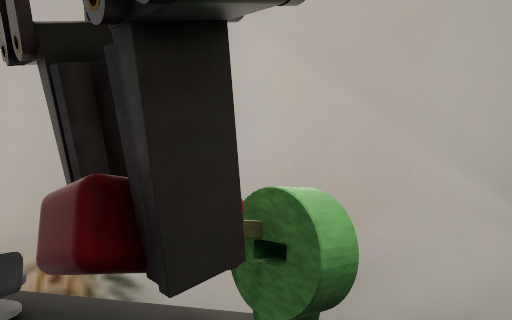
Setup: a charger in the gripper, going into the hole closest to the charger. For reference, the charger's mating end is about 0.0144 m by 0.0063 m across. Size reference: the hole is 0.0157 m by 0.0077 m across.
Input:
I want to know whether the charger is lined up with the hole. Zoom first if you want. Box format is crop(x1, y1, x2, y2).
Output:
crop(100, 90, 330, 320)
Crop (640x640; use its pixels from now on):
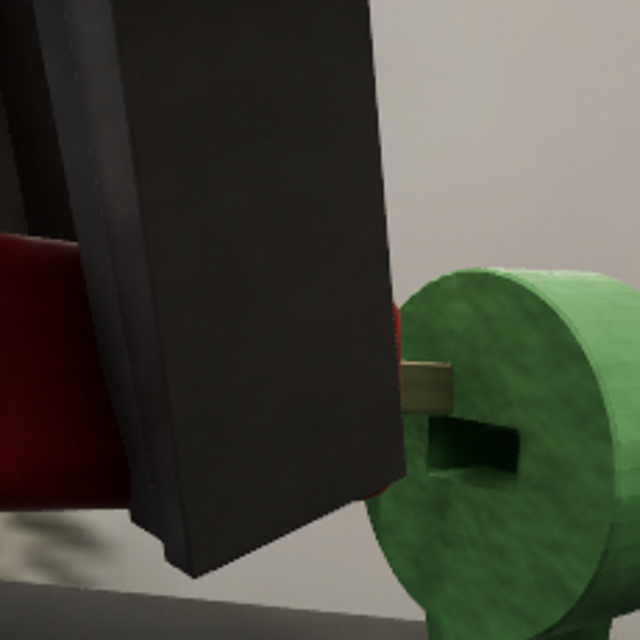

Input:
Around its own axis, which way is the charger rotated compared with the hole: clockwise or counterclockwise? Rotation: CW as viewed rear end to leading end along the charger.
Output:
Counterclockwise

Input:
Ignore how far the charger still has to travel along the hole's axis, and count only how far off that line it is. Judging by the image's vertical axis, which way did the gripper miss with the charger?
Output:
Up

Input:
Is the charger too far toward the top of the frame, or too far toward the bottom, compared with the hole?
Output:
Too far toward the top

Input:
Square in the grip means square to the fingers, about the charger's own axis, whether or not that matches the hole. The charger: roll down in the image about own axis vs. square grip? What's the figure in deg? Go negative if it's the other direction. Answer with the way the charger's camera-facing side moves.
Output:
-15.5

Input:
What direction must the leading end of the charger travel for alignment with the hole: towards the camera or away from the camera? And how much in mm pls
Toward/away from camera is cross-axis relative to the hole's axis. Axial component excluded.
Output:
7 mm towards

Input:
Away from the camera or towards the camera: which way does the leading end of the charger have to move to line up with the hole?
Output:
Towards

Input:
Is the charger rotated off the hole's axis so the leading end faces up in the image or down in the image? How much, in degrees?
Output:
4.0° down

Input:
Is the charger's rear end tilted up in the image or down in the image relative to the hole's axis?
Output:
Up

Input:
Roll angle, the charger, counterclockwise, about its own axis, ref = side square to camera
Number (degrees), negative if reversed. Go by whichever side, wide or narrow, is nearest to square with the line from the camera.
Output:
5.1
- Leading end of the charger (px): [416, 393]
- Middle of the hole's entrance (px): [471, 452]
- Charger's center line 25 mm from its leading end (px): [248, 387]
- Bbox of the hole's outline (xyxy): [426, 412, 520, 496]
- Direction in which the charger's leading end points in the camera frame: [0.73, 0.14, 0.67]
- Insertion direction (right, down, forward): [0.73, 0.07, 0.68]
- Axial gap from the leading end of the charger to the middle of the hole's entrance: 2 mm
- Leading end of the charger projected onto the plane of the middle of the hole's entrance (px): [427, 392]
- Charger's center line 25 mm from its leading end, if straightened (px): [247, 404]
